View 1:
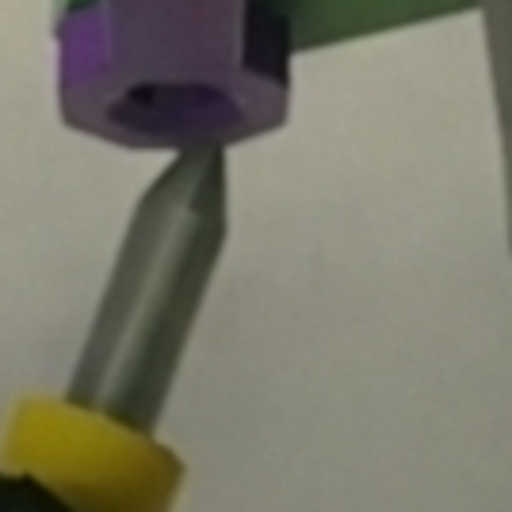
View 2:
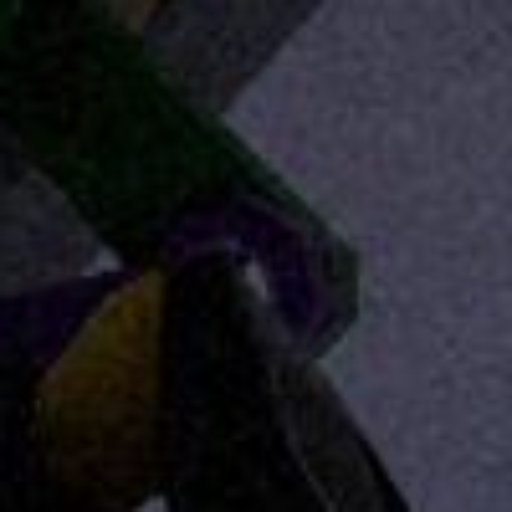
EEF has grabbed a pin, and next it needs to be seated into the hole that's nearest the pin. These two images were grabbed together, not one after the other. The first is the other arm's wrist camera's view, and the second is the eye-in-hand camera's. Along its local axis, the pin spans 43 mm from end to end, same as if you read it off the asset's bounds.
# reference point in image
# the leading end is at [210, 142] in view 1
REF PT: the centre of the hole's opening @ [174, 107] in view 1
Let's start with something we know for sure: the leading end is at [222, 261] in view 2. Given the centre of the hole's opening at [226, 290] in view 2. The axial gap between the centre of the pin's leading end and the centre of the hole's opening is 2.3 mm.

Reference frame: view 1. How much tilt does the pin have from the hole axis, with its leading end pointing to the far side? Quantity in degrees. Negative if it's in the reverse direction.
-7
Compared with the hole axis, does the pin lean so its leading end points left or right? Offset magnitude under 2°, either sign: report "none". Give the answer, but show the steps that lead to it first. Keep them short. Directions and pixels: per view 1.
Leading end at [210, 142]
20 mm back along its center line: [114, 403]
If it were straight, that would be at [212, 414]
The difference has a component of 97.9 px left
At about 13.8 px/mm, that's 97.9 / 13.8 = 7.1 mm
Its back end leans asin(7.1 / 20) = 21° that way, so its leading end points right
So: Right
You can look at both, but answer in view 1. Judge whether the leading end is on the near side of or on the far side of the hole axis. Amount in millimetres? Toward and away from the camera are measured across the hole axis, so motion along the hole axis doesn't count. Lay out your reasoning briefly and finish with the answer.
View 1: leading end at [210, 142], hole at [174, 107]
View 2: leading end at [222, 261], hole at [226, 290]
Let g be the gap along the axis, d the offset away from view 1's camera, and s the offset to the right in view 1
s ≈ 2.8 mm
In view 1 it looks 2.5 mm out along the axis: 0.93 g + 0.37 d = 2.5
In view 2 it looks 0.3 mm out along the axis: 0.4 g - 0.9 d + 0.18 s = 0.3
Solving: g = 2.2 mm, d = 1.2 mm
So: Far side, 1.2 mm
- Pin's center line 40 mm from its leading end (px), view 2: [122, 418]
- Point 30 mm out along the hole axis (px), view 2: [88, 295]
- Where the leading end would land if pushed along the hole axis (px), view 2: [231, 261]
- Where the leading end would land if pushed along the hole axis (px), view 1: [209, 113]
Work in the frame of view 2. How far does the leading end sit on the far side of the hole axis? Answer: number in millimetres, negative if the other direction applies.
-0.6
